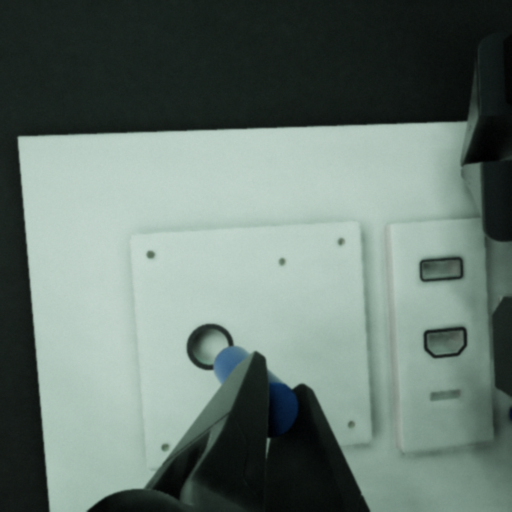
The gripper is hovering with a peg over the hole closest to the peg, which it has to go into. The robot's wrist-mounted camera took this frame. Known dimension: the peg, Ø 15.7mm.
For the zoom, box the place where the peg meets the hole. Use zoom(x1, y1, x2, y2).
zoom(160, 300, 290, 430)
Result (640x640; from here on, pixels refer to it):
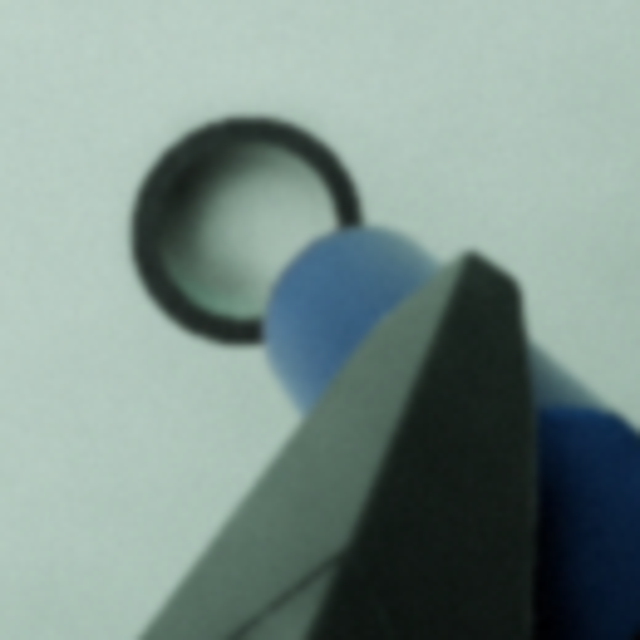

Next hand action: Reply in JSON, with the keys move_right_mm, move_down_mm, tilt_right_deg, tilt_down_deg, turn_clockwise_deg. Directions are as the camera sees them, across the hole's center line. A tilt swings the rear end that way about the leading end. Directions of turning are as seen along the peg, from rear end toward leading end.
{"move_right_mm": -8.5, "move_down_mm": 0.4, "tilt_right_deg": -10, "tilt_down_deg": 1, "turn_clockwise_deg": 0}
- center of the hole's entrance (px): (247,231)
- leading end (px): (358,322)
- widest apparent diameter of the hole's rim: 182 px
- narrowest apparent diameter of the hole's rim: 176 px
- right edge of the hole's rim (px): (337,228)
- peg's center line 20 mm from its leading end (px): (424,396)
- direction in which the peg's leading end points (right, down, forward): [-0.29, -0.01, 0.96]
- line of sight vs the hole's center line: 14.0°

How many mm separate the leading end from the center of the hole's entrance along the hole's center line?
Can't tell exactly from nearly end-on: roughly 15 to 36 mm. A side view would settle it.
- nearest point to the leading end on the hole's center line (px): (251,331)
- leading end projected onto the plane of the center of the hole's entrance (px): (336,224)
